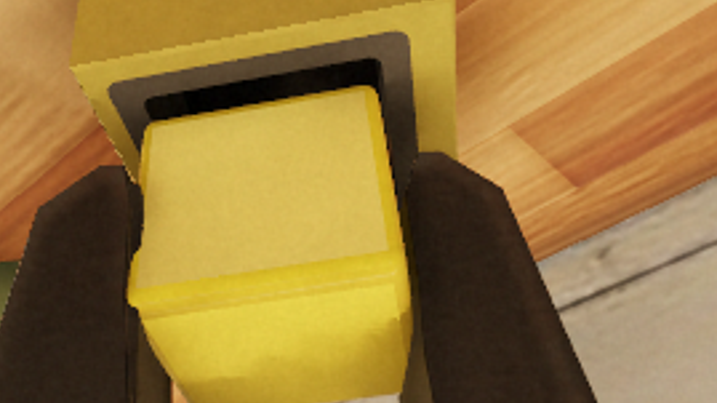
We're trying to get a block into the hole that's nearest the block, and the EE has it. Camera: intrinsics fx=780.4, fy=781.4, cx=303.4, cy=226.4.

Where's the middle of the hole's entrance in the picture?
x=281, y=153
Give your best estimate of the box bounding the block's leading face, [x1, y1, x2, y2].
[142, 76, 394, 249]
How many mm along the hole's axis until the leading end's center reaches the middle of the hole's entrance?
3.1 mm
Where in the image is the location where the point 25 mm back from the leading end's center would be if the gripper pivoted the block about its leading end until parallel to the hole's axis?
x=290, y=332
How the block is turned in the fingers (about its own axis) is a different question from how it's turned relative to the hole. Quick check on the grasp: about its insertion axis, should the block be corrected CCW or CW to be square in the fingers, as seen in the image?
CW
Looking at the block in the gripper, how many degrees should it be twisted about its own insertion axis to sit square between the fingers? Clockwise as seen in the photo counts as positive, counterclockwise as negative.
9°
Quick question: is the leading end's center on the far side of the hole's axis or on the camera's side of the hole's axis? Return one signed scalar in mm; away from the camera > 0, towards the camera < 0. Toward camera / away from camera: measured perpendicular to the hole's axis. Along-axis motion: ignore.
0.3
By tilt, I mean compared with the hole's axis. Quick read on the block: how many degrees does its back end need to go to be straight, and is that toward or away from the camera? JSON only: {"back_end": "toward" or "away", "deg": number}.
{"back_end": "away", "deg": 3}
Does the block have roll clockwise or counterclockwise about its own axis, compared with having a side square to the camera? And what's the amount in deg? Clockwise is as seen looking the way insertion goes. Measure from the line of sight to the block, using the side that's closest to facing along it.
Counterclockwise, 10°
